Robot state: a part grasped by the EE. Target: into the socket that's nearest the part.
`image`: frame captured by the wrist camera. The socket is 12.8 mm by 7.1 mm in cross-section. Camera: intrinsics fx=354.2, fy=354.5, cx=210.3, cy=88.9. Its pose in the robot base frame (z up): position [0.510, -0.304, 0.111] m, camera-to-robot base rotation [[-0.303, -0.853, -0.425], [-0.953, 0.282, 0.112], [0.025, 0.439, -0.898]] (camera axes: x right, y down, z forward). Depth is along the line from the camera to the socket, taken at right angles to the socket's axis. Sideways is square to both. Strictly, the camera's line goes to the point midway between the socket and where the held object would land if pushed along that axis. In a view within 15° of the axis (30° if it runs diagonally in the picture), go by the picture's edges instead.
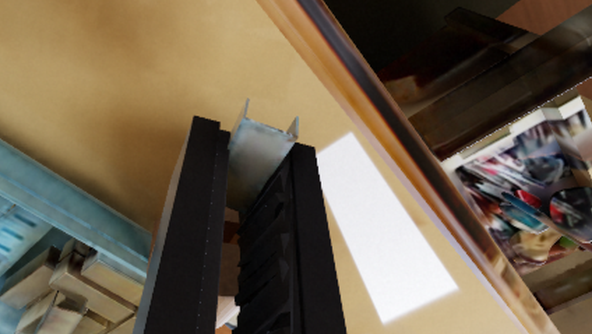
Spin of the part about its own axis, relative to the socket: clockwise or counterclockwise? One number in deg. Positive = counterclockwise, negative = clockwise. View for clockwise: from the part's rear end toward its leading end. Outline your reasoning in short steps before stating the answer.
Across its leading end, its midline runs from (205, 188) to (246, 203)
Matched to the socket, that would run from (204, 192) to (246, 200)
So it's rolled about 10° clockwise
Answer: -10
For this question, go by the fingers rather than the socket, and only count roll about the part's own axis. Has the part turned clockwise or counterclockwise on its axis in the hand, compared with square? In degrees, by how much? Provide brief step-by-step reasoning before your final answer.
Across its leading end, its midline runs from (205, 188) to (246, 203)
Square in the fingers, that would run from (204, 191) to (246, 201)
So it's rolled about 7° clockwise
Answer: 7° clockwise
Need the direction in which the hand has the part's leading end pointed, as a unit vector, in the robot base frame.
[-0.80, 0.52, -0.30]
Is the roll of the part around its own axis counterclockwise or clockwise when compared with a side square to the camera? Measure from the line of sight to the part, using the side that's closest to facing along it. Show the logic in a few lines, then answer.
Across its leading end, its midline runs from (205, 188) to (246, 203)
Square to the camera, that would run from (207, 184) to (244, 208)
So it's rolled about 16° counterclockwise
Answer: counterclockwise
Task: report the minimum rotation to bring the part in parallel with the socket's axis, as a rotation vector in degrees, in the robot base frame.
[0, 1, 1]
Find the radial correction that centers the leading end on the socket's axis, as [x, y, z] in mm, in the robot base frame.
[-2.5, -3.8, 0.4]
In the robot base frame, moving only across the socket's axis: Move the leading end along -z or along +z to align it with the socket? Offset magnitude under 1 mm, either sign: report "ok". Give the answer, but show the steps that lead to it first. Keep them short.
Move right ≈ 4.3 mm, along [-0.59, -0.69, 0.42]
Move to the far side ≈ 1.6 mm, along [-0.02, -0.51, -0.86]
z: 4.3 × 0.42 + 1.6 × -0.86 = 0.4 mm
Answer: ok
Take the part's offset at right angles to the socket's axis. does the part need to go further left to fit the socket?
no
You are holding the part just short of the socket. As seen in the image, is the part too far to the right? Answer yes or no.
No
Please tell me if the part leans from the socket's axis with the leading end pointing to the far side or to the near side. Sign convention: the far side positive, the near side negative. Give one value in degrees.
0
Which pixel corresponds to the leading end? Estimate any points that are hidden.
(225, 196)
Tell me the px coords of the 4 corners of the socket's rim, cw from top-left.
(203, 216), (242, 223), (242, 245), (202, 239)
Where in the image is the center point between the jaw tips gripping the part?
(236, 166)
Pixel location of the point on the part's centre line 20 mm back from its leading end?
(250, 153)
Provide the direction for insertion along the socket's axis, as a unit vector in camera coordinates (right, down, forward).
[-0.25, 0.71, 0.66]
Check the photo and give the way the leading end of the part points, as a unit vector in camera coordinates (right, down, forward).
[-0.26, 0.70, 0.66]
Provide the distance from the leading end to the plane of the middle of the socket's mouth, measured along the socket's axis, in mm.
18.7
